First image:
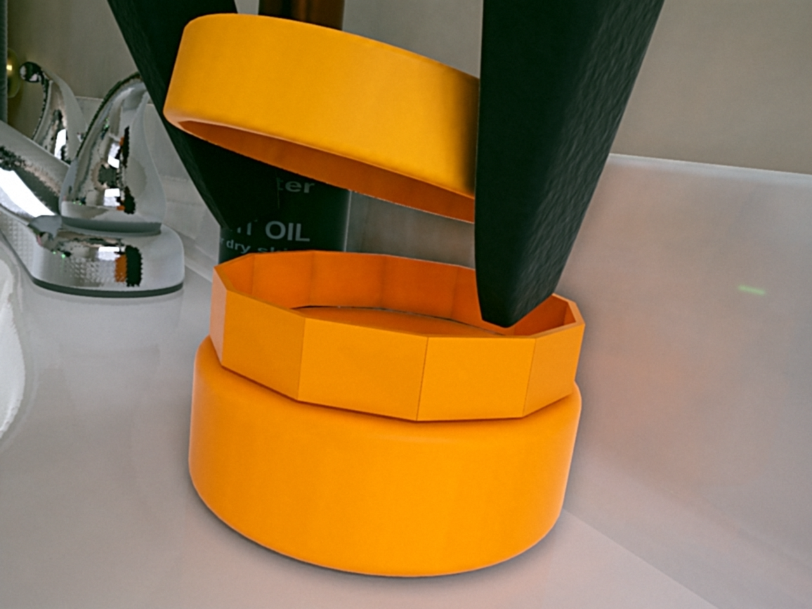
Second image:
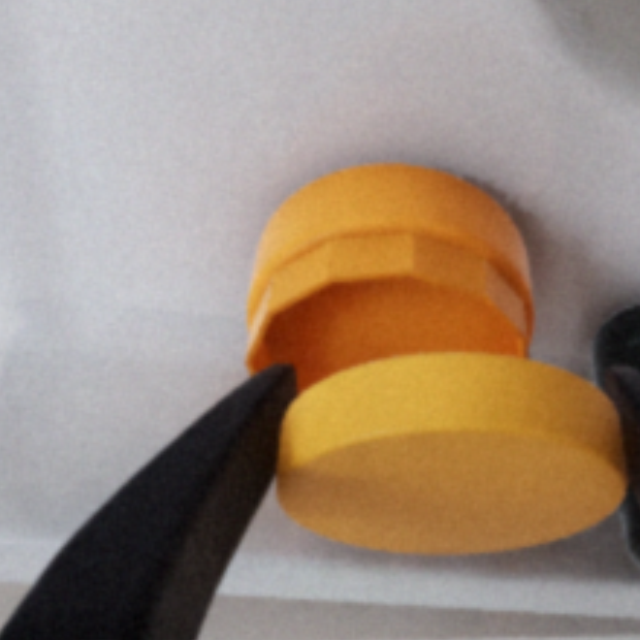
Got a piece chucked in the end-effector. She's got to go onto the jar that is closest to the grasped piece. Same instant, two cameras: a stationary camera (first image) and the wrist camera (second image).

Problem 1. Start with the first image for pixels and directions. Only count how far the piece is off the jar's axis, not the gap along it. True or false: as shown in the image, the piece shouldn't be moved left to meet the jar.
True

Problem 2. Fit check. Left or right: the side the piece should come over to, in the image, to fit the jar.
Right

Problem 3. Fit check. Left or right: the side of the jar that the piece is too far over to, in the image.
Left

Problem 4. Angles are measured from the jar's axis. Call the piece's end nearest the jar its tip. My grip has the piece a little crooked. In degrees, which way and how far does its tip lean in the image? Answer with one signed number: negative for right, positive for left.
9°

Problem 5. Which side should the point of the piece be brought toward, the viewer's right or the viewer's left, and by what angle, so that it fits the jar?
The viewer's right, 9°

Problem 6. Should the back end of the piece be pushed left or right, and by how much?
Left, 9°

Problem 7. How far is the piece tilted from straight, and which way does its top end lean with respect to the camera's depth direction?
8 degrees, top end away from the camera

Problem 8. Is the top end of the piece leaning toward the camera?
No

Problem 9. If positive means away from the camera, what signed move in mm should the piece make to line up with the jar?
-10 mm
